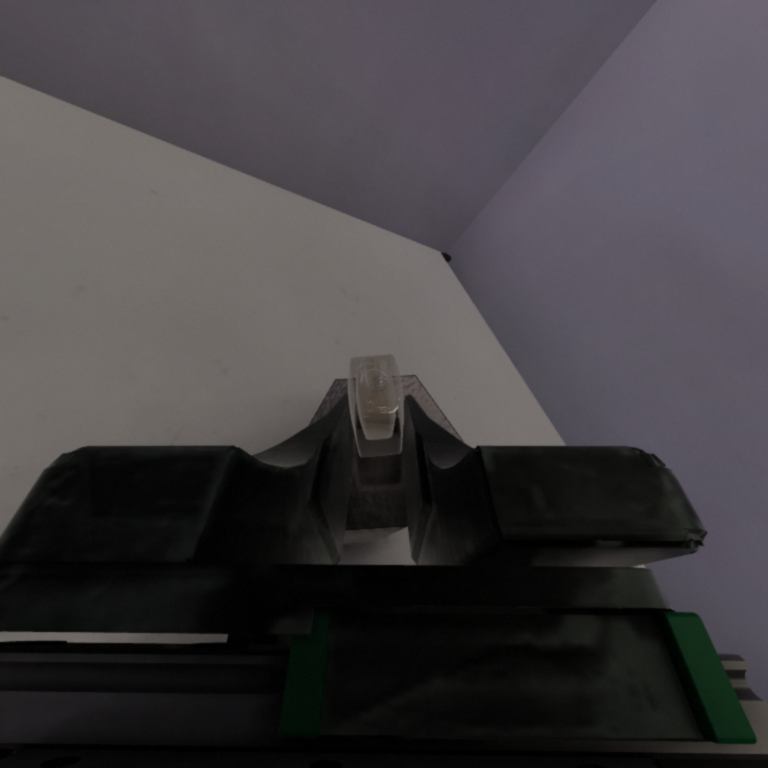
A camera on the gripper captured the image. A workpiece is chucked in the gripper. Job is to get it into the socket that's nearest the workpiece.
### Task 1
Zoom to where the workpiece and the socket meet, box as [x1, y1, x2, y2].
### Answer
[270, 320, 470, 520]
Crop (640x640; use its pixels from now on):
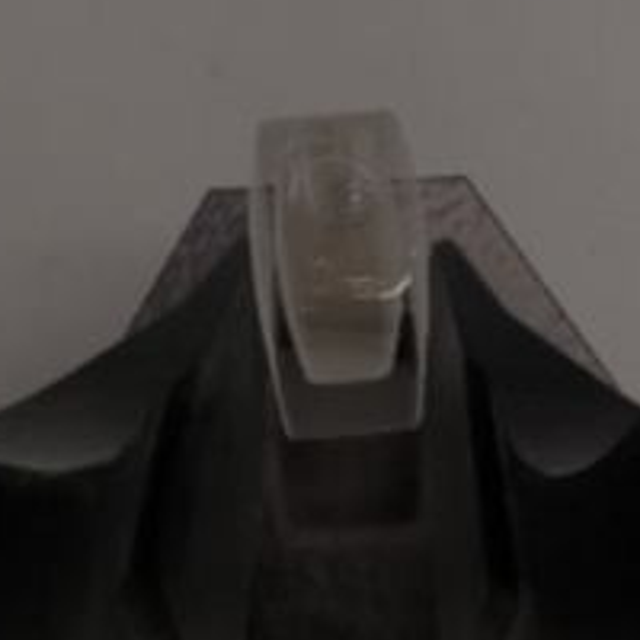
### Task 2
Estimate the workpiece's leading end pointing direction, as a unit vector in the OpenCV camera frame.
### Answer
[0.02, 0.54, 0.84]
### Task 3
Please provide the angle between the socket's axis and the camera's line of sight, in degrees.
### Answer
7°
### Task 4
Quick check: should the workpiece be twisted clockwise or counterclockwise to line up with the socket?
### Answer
clockwise
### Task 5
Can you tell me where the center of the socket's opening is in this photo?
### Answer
(349, 406)
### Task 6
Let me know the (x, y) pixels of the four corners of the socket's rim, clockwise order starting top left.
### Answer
(272, 299), (414, 291), (431, 521), (280, 530)
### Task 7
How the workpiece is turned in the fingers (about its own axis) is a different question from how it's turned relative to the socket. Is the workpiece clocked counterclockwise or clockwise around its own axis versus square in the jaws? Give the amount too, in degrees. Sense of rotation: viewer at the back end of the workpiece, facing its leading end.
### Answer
counterclockwise, 6°
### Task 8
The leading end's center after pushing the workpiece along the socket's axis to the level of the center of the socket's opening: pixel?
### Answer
(344, 337)
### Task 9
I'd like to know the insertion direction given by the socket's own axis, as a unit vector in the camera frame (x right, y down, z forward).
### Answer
[-0.01, 0.30, 0.95]
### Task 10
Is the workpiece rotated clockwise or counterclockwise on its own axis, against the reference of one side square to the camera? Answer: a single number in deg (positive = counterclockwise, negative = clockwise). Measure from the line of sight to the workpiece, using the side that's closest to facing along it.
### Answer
1
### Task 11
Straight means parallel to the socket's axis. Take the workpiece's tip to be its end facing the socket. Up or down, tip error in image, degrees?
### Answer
Down 15°
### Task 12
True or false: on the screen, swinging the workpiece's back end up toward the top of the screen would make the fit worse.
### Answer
True
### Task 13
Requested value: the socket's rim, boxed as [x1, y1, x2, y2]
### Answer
[272, 291, 431, 530]
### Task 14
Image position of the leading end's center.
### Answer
(344, 331)
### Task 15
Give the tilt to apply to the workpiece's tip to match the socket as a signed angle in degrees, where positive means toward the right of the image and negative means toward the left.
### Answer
-2°
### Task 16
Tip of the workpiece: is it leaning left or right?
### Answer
Right.
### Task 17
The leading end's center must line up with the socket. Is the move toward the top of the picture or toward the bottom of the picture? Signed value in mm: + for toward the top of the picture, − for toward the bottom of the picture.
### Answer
-11
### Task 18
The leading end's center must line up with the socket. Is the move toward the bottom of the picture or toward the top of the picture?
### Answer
down
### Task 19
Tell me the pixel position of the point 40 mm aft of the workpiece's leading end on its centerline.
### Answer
(332, 178)
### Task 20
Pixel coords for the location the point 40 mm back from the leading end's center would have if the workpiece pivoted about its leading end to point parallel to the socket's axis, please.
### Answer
(342, 264)
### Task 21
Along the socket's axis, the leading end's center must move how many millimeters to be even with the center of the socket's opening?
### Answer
Can't tell exactly when looking along the axis: roughly 0 to 10 mm. A look from the side would help.
